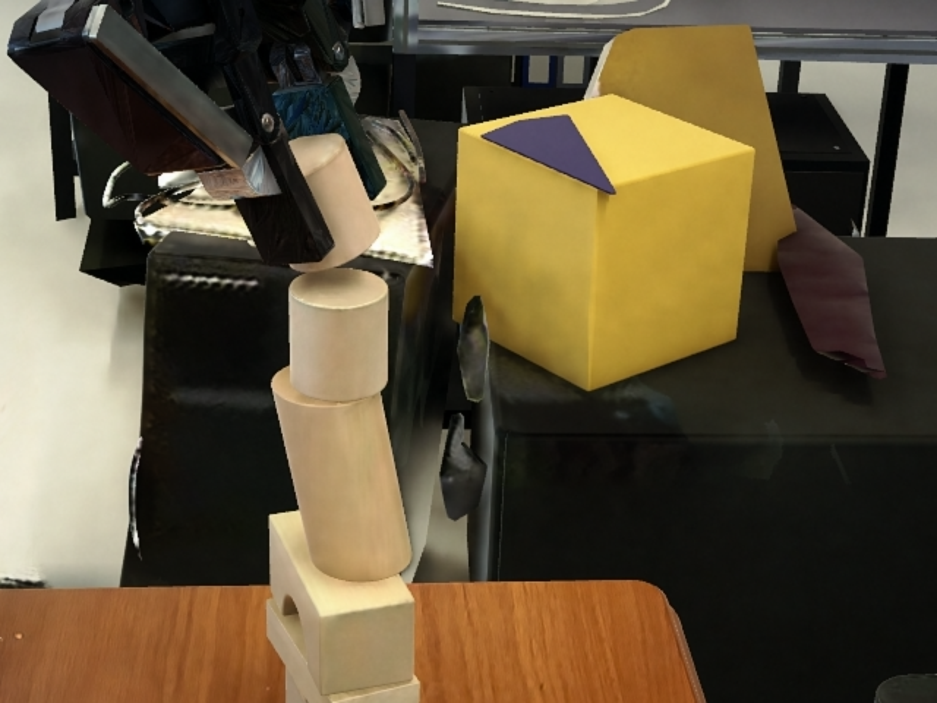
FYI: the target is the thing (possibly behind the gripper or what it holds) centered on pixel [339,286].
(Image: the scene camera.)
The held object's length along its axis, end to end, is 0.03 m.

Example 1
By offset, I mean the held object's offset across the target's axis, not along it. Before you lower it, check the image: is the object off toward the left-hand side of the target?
Yes
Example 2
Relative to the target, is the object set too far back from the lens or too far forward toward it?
Too far back from the lens, 11.1 mm.
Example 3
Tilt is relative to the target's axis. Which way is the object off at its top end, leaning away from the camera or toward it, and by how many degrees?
Toward the camera, 4°
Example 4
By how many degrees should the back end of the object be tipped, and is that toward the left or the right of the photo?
21°, toward the right.
